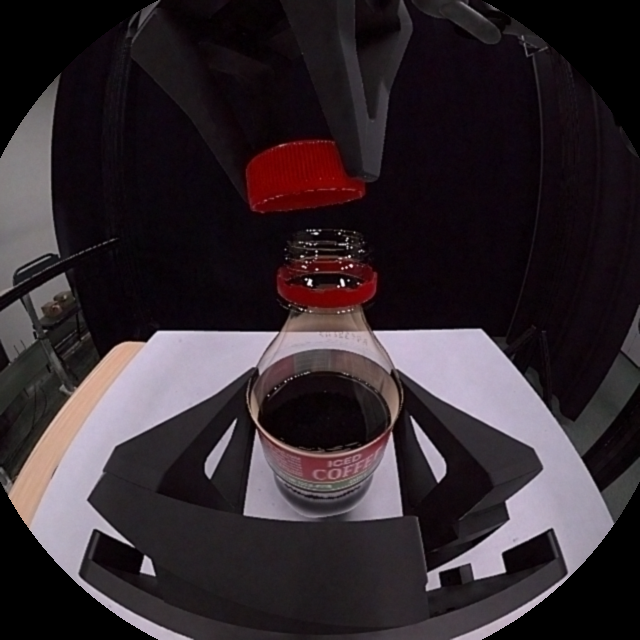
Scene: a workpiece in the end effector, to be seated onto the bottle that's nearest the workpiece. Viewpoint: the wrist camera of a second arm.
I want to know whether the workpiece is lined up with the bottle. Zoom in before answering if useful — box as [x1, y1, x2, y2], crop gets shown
[210, 110, 440, 340]
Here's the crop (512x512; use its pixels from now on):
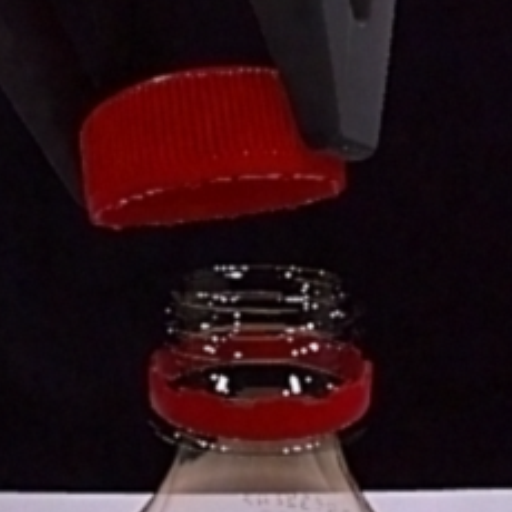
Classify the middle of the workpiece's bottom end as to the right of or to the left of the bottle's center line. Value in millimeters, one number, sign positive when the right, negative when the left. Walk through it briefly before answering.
Leading end at [218, 205], bottle at [261, 278]
Gap along the axis ≈ 9.7 mm
Pushed straight on, it lands at [219, 285]
Its miss has a component of 41.6 px to the left
Scale that way ≈ 8.04 px/mm
Offset = 41.6 / 8.04 = 5.2 mm
Answer: -5.2
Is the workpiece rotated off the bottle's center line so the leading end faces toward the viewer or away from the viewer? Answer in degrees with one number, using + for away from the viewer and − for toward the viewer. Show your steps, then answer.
If it were straight, the workpiece would be seen about 88° from end-on
It's seen about 98° from end-on
Its top leans 98 - 88 = 10° away from the viewer, so its leading end points toward the viewer
Answer: -10
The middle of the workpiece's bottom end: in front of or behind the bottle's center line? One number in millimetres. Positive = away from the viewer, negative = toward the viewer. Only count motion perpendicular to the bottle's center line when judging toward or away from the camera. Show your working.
Leading end at [218, 205], bottle at [261, 278]
Gap along the axis ≈ 9.7 mm
Pushed straight on, it lands at [219, 285]
Its miss has a component of 6.3 px toward the viewer
Scale that way ≈ 1.36 px/mm
Offset = 6.3 / 1.36 = 4.6 mm
Answer: -4.6
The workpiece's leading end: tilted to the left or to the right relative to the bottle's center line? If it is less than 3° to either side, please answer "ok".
right
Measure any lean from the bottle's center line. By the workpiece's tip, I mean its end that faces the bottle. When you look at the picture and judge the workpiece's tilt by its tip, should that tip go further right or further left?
The tip should go further left.
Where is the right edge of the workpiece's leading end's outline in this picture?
[344, 193]
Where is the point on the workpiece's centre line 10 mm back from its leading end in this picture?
[207, 127]
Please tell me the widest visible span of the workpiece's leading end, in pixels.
257 px
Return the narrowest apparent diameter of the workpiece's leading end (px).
37 px
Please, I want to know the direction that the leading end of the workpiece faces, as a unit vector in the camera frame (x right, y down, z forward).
[0.13, 0.94, 0.33]
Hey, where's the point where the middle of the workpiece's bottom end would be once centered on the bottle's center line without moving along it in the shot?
[261, 204]
